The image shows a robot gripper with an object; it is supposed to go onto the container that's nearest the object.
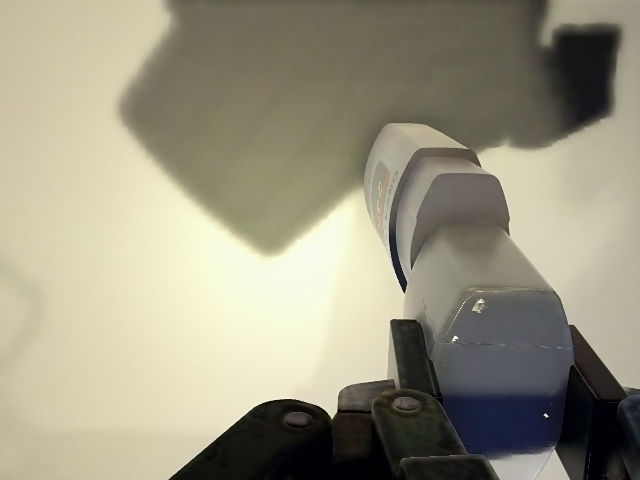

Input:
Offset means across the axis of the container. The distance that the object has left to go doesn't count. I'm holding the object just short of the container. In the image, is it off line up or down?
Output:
down
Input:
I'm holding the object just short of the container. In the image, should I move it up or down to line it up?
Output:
up
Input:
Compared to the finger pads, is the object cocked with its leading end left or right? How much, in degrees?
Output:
1° left
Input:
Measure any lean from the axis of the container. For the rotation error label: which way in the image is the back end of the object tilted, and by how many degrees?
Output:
Left, 3°
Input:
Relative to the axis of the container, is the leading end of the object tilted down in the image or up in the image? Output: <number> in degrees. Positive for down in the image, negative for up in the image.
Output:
-3
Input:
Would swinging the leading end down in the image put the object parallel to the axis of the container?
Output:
yes
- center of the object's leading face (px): (460,308)
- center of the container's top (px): (460,251)
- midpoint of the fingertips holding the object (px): (476,361)
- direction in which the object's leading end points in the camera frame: [0.01, -0.31, 0.95]
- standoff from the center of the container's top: 0.0019 m
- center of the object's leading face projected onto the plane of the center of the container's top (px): (459,305)
